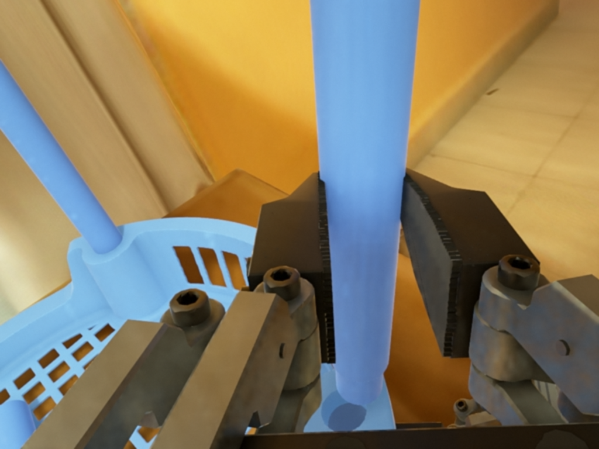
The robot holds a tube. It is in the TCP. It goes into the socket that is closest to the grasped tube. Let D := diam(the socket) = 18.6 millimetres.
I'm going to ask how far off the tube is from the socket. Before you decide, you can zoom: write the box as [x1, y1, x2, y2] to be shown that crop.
[240, 219, 470, 449]
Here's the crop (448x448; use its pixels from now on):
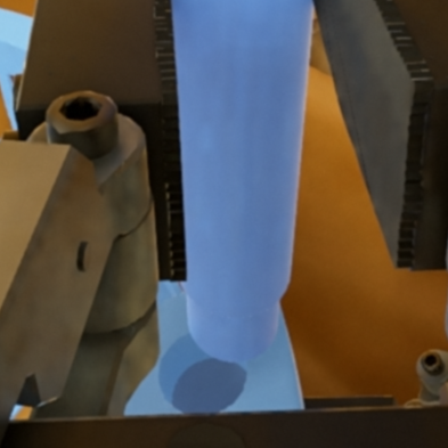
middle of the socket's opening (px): [202, 371]
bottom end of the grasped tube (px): [232, 322]
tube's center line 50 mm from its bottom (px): [234, 165]
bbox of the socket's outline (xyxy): [159, 330, 246, 415]
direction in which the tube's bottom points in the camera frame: [0.08, 0.75, 0.66]
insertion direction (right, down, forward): [0.26, 0.73, 0.63]
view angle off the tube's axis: 30 degrees
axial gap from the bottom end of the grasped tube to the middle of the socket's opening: 12.2 mm
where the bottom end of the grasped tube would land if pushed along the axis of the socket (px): [242, 352]
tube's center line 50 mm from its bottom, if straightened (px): [178, 167]

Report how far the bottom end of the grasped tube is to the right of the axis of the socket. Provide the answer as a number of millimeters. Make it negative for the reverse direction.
9.4

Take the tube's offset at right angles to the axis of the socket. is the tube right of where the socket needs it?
yes

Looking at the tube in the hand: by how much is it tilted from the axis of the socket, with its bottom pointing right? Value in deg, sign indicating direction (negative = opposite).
-10

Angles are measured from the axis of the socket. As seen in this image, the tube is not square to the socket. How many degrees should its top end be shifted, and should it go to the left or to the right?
10 degrees, to the left

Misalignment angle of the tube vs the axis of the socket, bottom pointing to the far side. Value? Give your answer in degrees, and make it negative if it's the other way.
4

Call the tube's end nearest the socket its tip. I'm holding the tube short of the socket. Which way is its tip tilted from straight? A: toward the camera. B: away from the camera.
B

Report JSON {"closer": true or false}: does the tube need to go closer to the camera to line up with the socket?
{"closer": true}
